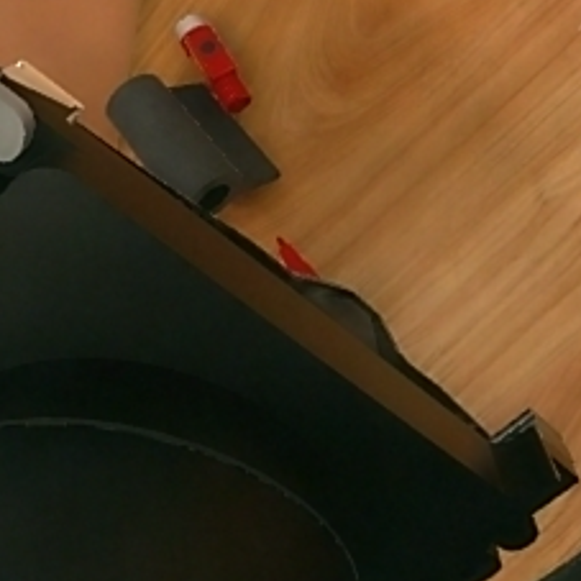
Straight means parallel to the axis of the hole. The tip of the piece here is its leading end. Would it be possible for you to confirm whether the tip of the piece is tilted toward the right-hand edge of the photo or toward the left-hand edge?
It is tilted toward the right-hand edge.
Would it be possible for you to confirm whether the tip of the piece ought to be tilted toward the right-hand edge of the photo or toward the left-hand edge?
It ought to be tilted toward the left-hand edge.
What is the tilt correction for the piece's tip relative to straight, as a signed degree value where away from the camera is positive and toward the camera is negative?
-15°
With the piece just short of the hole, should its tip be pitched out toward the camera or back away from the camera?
Out toward the camera
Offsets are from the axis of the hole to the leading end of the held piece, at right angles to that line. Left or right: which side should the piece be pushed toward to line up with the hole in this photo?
left
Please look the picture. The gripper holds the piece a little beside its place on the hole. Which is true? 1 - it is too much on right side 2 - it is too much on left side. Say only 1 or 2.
1
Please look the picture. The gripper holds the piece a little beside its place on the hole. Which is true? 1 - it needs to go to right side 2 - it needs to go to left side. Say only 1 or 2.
2
